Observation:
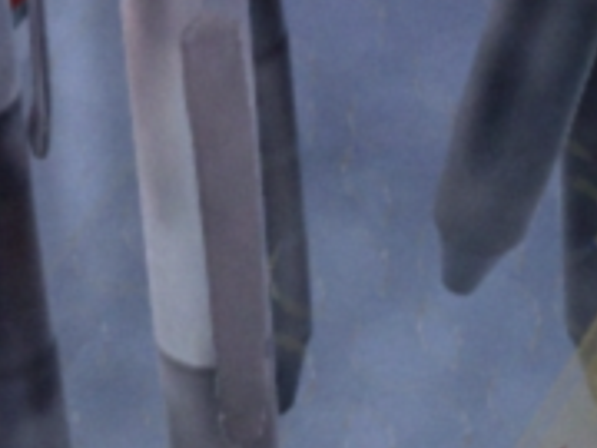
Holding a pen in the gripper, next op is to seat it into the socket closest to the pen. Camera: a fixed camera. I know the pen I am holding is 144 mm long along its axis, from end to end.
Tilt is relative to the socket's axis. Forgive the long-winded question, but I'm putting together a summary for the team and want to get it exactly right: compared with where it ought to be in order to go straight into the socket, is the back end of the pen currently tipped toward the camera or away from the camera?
Toward
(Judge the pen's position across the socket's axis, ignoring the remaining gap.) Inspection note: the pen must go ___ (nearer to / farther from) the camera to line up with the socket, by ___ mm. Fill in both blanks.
Nearer to, 1 mm
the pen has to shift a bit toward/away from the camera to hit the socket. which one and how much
toward, 1 mm
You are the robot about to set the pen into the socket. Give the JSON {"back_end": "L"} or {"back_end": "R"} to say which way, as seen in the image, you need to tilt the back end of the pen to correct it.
{"back_end": "L"}
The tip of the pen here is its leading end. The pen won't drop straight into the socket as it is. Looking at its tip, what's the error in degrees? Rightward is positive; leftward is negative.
-10°
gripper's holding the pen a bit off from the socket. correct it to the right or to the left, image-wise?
to the right
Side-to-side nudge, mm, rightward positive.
2 mm
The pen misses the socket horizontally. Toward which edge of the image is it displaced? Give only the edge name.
left
